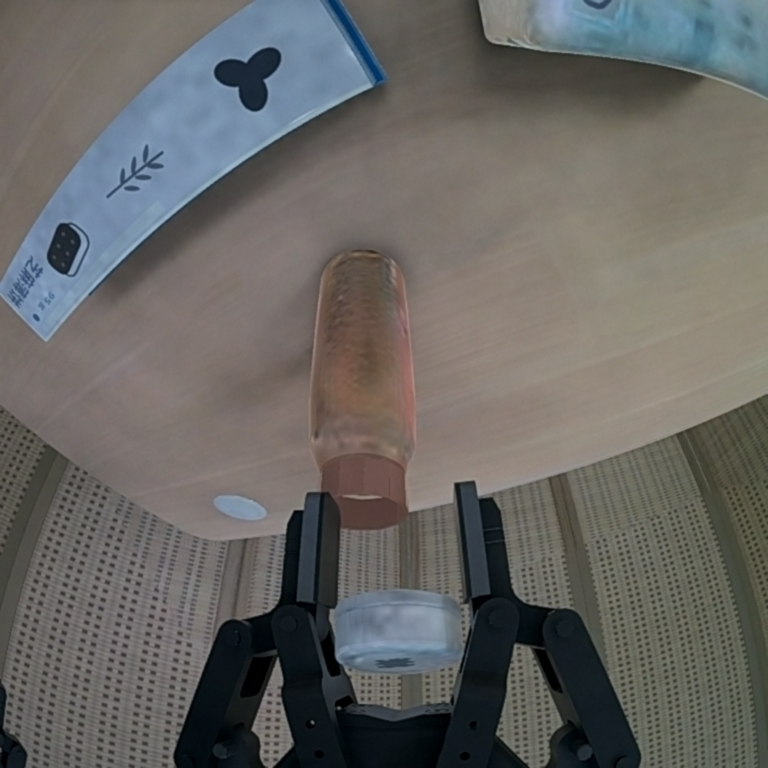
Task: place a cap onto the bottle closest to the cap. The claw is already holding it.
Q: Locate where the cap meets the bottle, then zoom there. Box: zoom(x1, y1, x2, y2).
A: zoom(290, 460, 550, 720)
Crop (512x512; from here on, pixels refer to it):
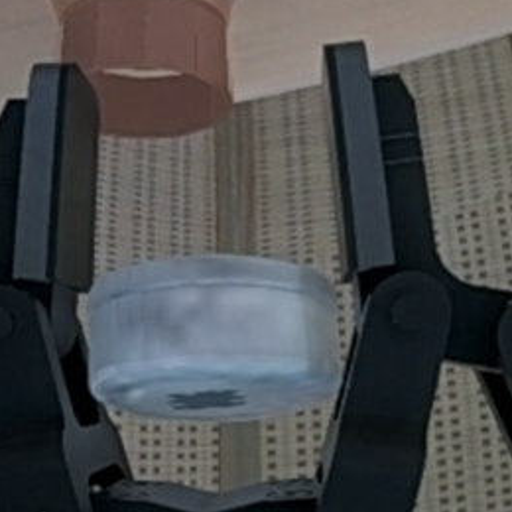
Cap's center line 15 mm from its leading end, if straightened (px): [213, 388]
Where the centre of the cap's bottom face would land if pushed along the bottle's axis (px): [209, 101]
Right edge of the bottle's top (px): [235, 107]

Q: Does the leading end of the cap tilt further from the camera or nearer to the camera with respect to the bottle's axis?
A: Further

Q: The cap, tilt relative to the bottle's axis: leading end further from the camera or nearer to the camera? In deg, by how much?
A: Further, 11°
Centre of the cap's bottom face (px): [212, 302]
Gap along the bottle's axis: 38 mm

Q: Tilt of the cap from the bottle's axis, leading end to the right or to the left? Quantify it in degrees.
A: 0°

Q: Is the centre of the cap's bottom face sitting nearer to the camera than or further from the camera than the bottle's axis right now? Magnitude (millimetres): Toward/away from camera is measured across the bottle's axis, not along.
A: Nearer, 3 mm

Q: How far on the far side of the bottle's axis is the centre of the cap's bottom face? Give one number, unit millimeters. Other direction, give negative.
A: -3
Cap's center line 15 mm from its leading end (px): [213, 386]
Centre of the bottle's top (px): [142, 106]
